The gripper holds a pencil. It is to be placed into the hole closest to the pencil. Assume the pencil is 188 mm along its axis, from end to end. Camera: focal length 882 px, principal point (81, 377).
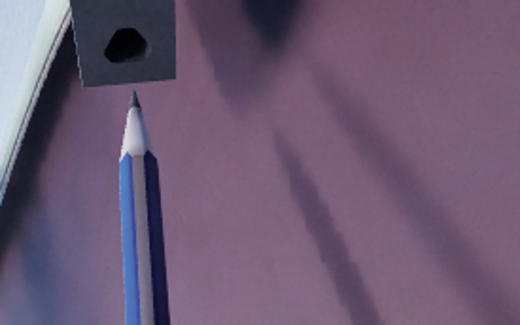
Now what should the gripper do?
Swing the pencil's back end 5 degrees farther from the camera, pivoting on its leading end. Move the pencil 1 mm left and 4 mm closer to the camera. Then push it straight in.
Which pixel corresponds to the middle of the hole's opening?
(127, 47)
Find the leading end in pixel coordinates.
(133, 89)
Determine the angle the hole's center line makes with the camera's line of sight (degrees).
44
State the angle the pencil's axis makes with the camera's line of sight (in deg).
42
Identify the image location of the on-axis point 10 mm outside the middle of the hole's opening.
(129, 87)
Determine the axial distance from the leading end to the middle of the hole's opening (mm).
7
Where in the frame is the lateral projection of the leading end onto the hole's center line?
(128, 75)
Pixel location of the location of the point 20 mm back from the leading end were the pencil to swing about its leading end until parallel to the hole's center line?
(137, 172)
